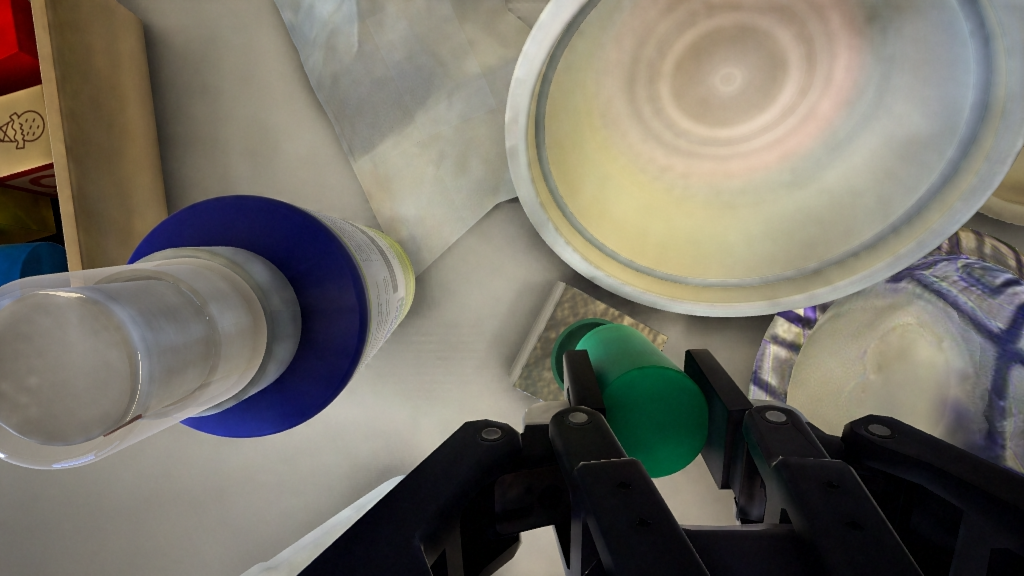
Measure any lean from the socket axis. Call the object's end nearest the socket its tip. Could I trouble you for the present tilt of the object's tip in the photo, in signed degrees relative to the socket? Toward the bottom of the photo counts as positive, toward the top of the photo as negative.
-3°
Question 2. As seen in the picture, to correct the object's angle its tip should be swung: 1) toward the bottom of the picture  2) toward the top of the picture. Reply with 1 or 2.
1
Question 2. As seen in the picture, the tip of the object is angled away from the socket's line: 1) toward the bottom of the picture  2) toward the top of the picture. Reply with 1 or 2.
2
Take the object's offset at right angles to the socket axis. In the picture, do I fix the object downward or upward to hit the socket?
Fix it downward in the picture.
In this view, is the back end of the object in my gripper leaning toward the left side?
Yes
